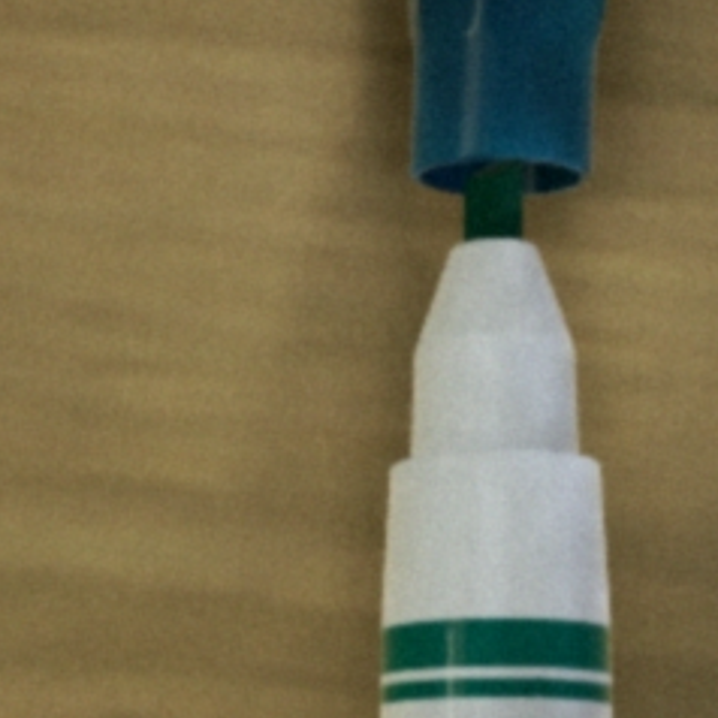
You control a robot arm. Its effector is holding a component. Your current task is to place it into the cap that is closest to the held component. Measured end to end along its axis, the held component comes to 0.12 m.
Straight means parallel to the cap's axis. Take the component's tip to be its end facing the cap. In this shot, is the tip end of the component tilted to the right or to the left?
It's tilted to the left.
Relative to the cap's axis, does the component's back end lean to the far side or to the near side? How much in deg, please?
5° to the near side
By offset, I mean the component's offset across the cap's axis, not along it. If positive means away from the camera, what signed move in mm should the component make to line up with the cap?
+9.9 mm
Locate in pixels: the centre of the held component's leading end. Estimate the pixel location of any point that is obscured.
(498, 156)
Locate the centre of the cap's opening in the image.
(500, 178)
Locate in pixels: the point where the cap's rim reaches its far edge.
(499, 195)
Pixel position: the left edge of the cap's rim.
(419, 178)
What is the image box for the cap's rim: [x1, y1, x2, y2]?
[419, 159, 581, 195]
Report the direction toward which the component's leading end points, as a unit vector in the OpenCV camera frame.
[0.01, -1.00, 0.09]
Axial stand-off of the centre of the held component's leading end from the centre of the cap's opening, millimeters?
0.5 mm
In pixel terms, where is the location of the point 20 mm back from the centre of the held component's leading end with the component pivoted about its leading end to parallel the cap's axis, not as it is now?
(489, 415)
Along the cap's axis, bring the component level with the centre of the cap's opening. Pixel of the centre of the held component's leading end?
(498, 149)
